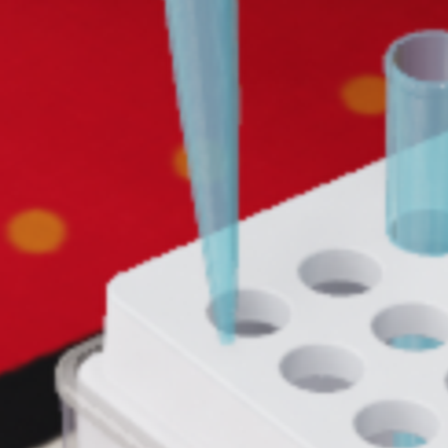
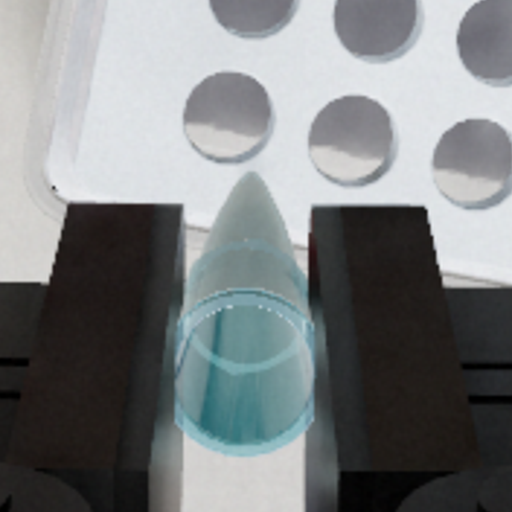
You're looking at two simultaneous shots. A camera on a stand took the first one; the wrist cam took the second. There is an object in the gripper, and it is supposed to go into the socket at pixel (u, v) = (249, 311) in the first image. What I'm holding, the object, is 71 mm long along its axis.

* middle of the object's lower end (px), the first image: [227, 341]
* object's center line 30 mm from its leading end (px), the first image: [205, 52]
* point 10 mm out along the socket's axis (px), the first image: [251, 220]
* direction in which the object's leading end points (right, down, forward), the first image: [0.04, 0.84, 0.54]
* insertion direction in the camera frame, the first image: [-0.03, 0.80, 0.59]
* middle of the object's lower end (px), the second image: [251, 179]
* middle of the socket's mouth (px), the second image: [229, 116]
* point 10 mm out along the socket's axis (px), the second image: [240, 132]
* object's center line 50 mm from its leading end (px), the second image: [247, 299]
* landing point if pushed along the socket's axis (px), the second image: [250, 179]
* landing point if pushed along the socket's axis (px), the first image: [227, 344]

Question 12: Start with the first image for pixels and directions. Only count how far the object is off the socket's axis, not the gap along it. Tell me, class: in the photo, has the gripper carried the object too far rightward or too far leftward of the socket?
It has carried it too far leftward.

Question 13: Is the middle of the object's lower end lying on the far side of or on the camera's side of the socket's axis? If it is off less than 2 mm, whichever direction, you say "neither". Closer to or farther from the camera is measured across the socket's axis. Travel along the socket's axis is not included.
camera's side

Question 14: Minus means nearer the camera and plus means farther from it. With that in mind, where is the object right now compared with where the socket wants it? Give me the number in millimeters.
-5.1 mm

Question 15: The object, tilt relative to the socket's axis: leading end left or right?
right

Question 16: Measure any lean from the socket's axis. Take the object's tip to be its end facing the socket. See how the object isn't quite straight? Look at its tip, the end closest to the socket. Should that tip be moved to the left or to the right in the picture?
Left

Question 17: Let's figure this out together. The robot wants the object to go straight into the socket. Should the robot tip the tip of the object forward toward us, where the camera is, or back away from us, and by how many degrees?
Back away from us, 4 degrees.

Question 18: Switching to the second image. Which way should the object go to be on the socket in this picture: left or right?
left

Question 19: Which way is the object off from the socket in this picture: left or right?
right
